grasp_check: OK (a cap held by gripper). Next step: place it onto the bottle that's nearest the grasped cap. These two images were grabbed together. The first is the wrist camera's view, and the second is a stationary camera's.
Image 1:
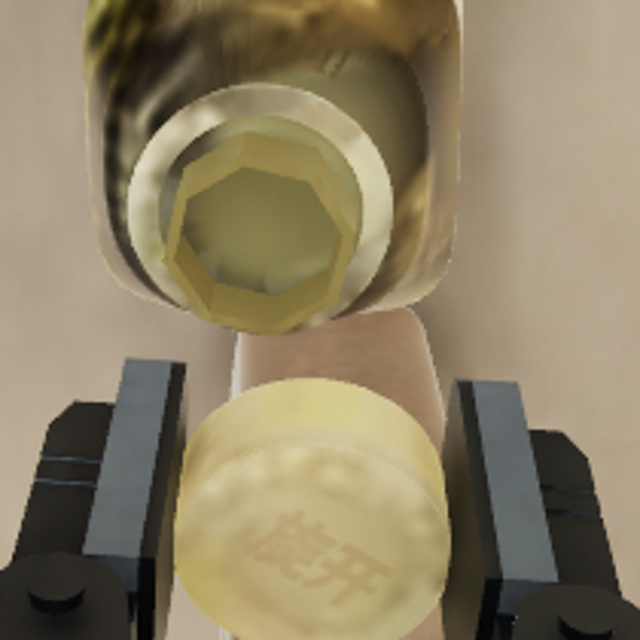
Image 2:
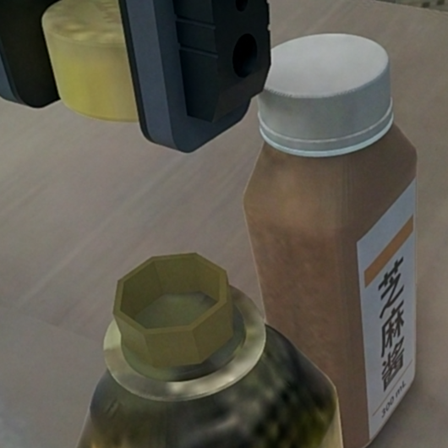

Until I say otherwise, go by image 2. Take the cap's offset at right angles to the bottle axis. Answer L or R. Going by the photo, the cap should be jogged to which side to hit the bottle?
L
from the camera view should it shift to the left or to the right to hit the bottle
to the left
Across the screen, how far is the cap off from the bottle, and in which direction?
4.6 mm to the right
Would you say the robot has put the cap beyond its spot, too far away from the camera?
Yes
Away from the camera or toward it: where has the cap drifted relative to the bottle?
Away from it
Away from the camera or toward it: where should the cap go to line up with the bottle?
Toward it
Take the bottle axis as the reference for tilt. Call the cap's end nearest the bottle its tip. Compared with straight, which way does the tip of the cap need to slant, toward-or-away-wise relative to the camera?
Away from the camera
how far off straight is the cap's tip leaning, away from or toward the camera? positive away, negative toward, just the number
-6°
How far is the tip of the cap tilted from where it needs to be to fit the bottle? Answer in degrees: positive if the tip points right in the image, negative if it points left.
-6°
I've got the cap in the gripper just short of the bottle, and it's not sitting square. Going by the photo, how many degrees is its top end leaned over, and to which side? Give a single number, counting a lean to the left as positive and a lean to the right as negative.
-6°
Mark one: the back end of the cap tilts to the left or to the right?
right
